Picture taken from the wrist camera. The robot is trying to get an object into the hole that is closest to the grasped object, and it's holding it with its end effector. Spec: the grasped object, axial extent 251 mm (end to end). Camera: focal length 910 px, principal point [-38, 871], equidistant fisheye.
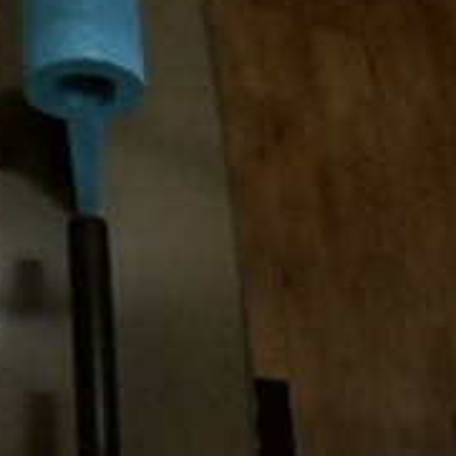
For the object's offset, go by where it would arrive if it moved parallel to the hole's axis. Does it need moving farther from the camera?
No.
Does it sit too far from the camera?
Yes.
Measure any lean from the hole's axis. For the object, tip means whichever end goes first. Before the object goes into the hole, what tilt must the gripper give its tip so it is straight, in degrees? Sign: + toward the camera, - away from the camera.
+6°
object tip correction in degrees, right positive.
2
